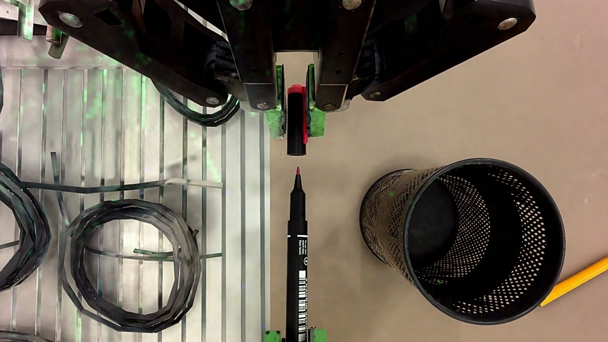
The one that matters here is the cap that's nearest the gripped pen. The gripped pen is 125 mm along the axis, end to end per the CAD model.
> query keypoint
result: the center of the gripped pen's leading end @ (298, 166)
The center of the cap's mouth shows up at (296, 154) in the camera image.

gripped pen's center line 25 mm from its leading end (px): (297, 210)
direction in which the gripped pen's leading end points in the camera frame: [0.00, -0.96, 0.28]
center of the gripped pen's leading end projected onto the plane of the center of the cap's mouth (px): (298, 155)
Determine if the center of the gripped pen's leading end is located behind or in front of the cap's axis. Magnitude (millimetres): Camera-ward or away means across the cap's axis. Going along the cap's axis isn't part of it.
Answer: Can't tell exactly from this view: probably between 15 mm in front and 9 mm behind. I'd look again from closer, or from another side.
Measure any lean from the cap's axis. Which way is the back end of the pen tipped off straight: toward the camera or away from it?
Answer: The back end is tipped toward the camera.
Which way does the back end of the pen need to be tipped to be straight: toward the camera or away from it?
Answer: The back end needs to be tipped away from the camera.
